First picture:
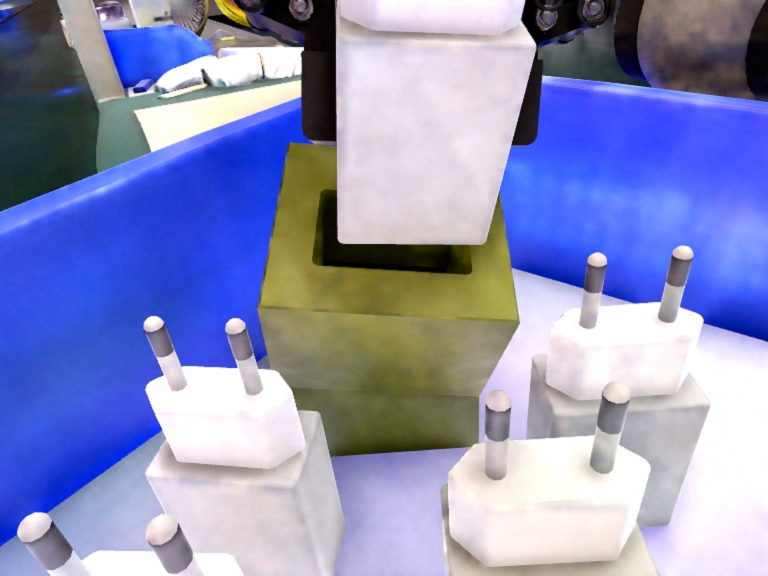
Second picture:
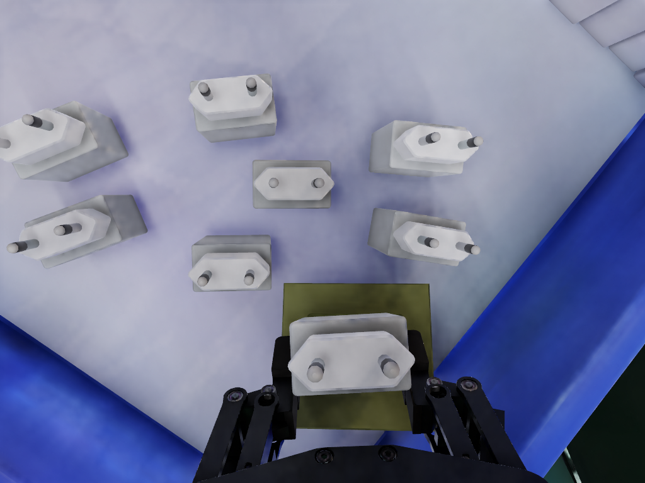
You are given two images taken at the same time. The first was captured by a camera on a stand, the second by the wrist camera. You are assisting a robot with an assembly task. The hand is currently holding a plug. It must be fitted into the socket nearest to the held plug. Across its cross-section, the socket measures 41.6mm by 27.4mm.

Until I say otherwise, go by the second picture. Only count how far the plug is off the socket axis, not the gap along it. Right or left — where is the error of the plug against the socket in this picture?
Left
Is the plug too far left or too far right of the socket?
left
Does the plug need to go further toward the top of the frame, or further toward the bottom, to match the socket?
Further toward the bottom
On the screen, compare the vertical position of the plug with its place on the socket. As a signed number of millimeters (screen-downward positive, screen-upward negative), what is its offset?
-0.9 mm
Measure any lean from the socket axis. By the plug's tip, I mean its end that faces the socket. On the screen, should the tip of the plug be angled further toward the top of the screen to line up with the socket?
No
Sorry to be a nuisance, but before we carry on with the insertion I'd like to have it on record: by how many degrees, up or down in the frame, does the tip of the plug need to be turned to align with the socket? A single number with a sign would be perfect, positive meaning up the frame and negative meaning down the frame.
-8.6°
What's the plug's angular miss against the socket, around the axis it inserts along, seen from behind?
3.7 degrees counterclockwise
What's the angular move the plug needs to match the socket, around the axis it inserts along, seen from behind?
3.7 degrees clockwise
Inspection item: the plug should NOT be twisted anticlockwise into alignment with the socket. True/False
True
